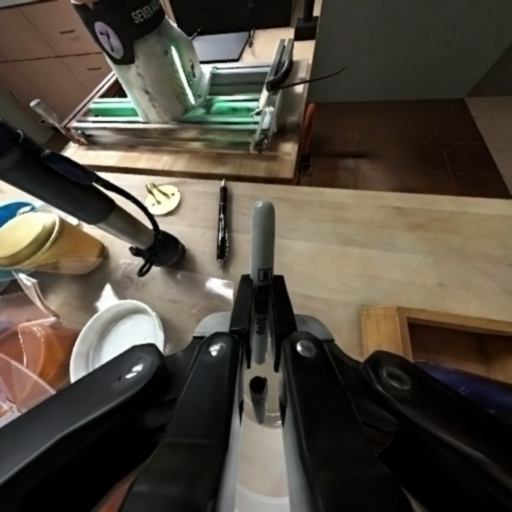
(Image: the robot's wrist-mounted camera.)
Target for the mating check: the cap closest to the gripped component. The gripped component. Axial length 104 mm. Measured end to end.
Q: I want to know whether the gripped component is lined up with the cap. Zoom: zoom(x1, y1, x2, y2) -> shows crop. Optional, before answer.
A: zoom(220, 330, 320, 430)
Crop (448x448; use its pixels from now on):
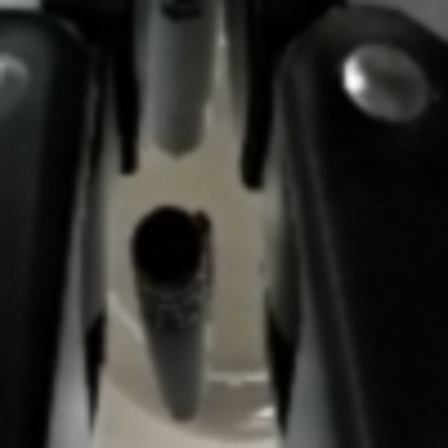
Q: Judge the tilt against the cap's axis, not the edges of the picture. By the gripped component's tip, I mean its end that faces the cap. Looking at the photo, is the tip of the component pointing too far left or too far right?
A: It's pointing too far left.
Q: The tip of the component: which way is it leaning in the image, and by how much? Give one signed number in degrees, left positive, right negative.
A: 4°
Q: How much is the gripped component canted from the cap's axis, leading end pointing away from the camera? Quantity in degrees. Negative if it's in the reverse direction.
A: 0
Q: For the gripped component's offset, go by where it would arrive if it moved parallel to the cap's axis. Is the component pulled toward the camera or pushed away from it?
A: pulled
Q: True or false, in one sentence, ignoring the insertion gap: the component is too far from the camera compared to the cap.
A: False, it is not too far from the camera.
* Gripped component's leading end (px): (176,155)
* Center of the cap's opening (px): (167,244)
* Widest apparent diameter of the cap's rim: 75 px
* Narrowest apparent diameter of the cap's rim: 64 px
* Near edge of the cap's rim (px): (170,283)
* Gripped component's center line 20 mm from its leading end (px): (178,60)
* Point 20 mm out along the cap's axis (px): (159,168)
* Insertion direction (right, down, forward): [0.07, 0.92, 0.39]
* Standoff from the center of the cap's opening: 26.6 mm
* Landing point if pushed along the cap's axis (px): (185,258)
